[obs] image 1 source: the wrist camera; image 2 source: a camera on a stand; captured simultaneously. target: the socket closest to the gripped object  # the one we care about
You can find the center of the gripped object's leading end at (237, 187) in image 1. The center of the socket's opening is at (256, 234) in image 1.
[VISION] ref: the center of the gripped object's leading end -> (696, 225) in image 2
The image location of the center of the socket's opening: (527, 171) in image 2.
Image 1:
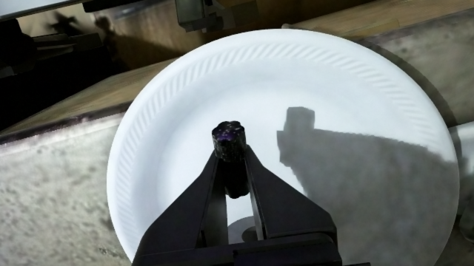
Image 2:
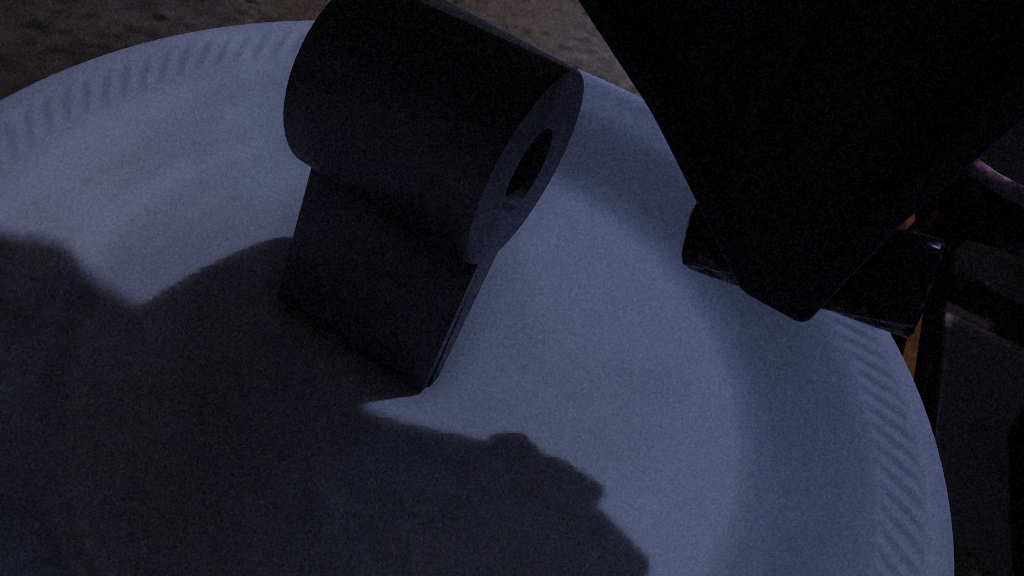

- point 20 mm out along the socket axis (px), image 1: (251, 202)
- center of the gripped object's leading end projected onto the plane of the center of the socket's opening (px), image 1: (245, 238)
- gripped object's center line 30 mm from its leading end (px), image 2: (874, 275)
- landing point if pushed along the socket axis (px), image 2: (547, 143)
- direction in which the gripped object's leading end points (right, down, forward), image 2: [-0.85, -0.30, 0.43]
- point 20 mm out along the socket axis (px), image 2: (621, 224)
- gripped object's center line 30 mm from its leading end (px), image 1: (230, 143)
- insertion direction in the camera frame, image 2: [-0.84, -0.51, 0.20]
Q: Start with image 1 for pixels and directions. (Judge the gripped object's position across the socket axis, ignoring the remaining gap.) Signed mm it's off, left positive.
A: 6.4 mm
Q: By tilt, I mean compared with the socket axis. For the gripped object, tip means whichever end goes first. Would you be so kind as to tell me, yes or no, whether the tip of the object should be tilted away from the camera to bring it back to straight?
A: No
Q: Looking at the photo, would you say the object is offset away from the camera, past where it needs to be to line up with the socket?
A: No
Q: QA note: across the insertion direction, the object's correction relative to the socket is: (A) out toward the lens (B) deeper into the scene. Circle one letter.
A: B
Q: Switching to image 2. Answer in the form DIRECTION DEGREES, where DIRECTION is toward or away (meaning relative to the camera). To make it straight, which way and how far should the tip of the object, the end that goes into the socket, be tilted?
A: toward 13
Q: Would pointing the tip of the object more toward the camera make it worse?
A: No
